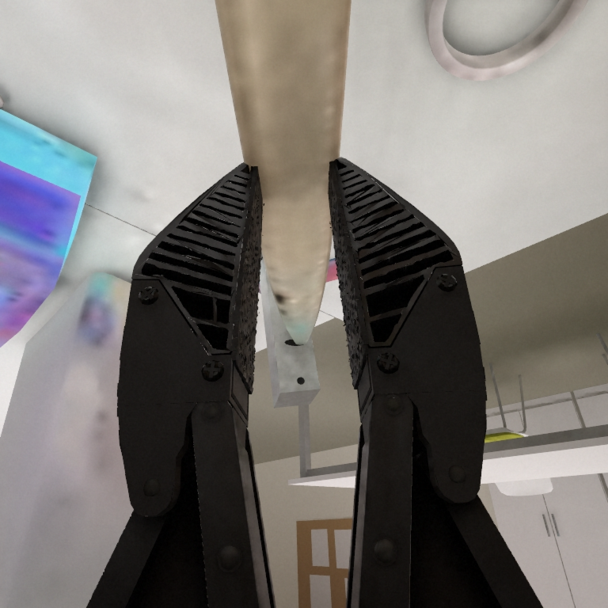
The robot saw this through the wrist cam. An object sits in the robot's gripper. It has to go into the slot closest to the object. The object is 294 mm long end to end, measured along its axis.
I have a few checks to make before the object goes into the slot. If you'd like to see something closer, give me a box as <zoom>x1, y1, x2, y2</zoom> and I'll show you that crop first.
<zoom>240, 290, 340, 390</zoom>
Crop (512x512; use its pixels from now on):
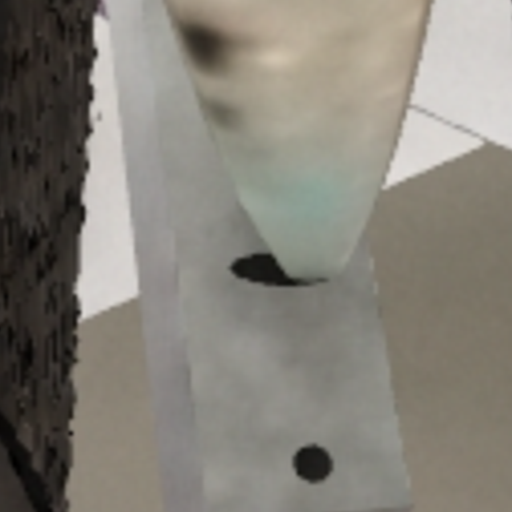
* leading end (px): (314, 275)
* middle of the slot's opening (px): (284, 268)
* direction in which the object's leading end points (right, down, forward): [0.01, 0.48, 0.88]
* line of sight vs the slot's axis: 25°
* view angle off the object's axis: 23°
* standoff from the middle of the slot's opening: 2 mm
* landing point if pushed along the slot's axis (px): (311, 282)
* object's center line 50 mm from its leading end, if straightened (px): (398, 78)
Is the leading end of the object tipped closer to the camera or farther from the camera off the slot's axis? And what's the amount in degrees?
farther, 4°
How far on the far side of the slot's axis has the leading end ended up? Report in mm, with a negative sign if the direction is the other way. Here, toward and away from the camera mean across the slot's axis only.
0
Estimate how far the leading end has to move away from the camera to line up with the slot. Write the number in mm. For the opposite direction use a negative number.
0
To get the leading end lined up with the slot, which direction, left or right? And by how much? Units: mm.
left, 4 mm
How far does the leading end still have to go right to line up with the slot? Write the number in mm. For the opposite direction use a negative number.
-4
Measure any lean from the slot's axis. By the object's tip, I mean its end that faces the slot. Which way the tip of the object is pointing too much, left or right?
It points too much to the right.
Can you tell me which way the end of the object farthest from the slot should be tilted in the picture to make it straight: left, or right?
Right
